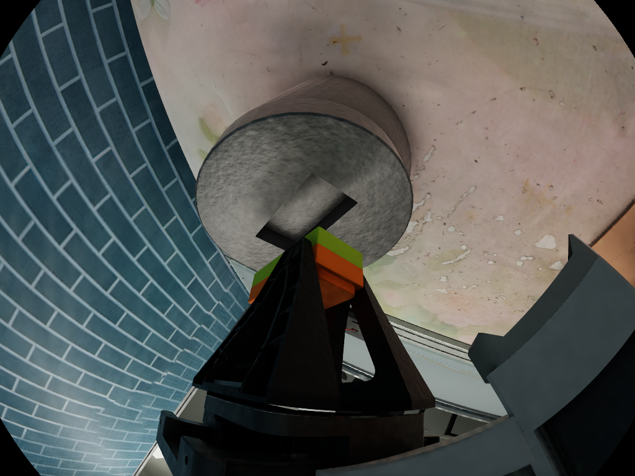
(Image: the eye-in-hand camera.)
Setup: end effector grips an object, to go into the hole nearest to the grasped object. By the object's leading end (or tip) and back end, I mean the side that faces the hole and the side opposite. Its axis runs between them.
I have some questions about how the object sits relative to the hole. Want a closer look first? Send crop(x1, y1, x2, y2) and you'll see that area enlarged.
crop(200, 130, 390, 320)
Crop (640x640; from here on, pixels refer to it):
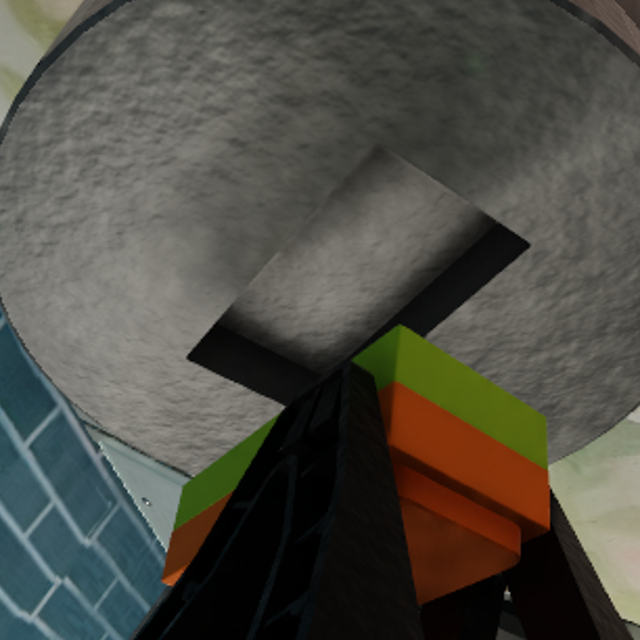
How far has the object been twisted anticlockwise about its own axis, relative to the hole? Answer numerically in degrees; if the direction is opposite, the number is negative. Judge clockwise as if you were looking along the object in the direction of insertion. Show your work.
Across its leading end, its midline runs from [272, 417] to [414, 491]
Matched to the hole, that would run from [270, 419] to [417, 490]
So it's rolled about 2° clockwise
Answer: -2
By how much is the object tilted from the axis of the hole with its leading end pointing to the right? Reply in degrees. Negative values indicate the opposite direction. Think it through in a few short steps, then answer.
Leading end at [347, 456]
10 mm back along its center line: [340, 507]
If it were straight, that would be at [345, 506]
The difference has a component of 4.1 px to the left
At about 6.17 px/mm, that's 4.1 / 6.17 = 0.7 mm
Its back end leans asin(0.7 / 10) = 4° that way, so its leading end points to the right
Answer: +4
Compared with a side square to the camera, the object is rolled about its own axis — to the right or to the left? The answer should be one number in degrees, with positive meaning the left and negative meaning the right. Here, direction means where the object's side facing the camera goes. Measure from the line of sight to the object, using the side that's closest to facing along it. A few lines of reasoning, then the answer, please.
Across its leading end, its midline runs from [272, 417] to [414, 491]
Square to the camera, that would run from [257, 445] to [436, 467]
So it's rolled about 34° to the right
Answer: -34
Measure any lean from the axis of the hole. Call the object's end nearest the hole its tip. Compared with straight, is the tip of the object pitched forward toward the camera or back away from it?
The tip is pitched forward toward the camera.
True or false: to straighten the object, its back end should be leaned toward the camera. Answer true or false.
true
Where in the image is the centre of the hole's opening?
[345, 305]
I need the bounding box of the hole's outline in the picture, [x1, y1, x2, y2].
[184, 142, 532, 423]
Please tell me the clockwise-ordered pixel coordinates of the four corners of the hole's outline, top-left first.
[377, 142], [532, 245], [322, 423], [184, 358]
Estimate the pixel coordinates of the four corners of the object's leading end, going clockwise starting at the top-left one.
[181, 486], [400, 322], [548, 418], [311, 546]
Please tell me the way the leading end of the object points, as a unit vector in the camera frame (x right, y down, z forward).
[0.07, -0.76, 0.64]
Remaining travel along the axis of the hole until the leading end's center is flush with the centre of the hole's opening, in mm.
36.3 mm
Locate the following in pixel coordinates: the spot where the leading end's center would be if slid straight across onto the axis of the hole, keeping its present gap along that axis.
[336, 455]
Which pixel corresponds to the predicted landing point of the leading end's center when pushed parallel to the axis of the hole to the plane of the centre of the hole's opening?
[354, 305]
